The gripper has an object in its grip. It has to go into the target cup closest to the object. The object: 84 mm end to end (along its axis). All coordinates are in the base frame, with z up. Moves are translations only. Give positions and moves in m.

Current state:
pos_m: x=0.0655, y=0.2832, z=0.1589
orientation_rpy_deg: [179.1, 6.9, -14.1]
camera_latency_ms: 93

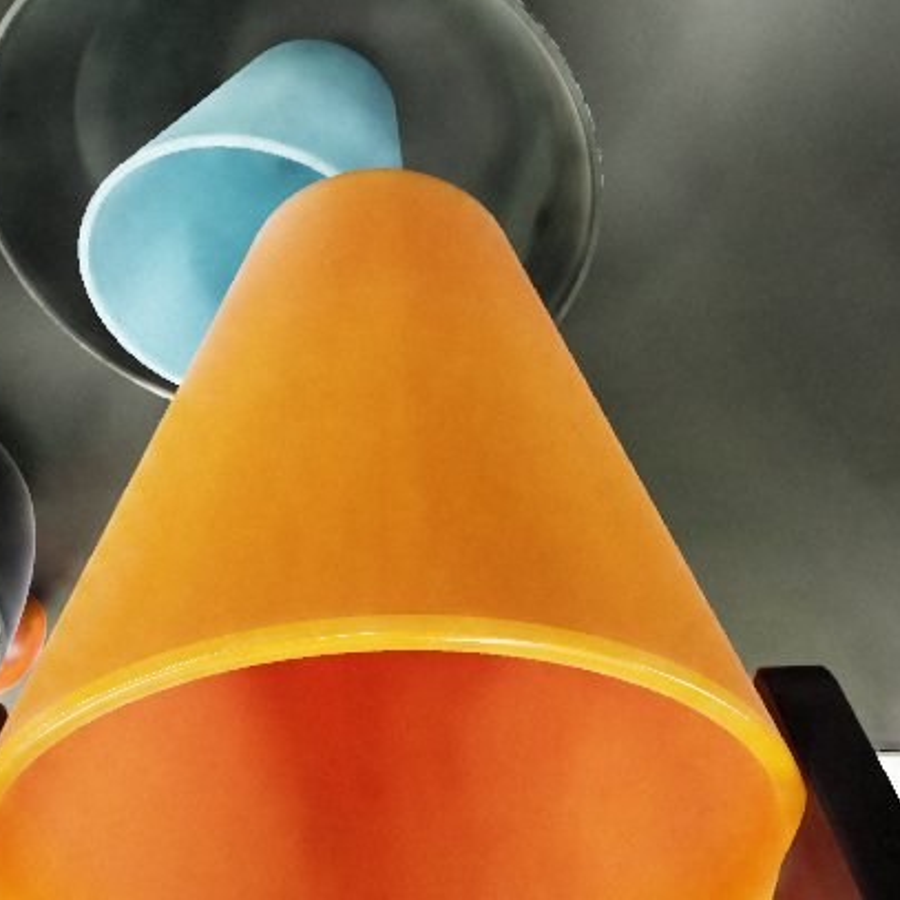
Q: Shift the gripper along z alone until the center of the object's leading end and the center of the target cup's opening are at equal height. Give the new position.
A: x=0.0655, y=0.2832, z=0.1530
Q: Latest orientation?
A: [179.1, 6.9, -14.1]
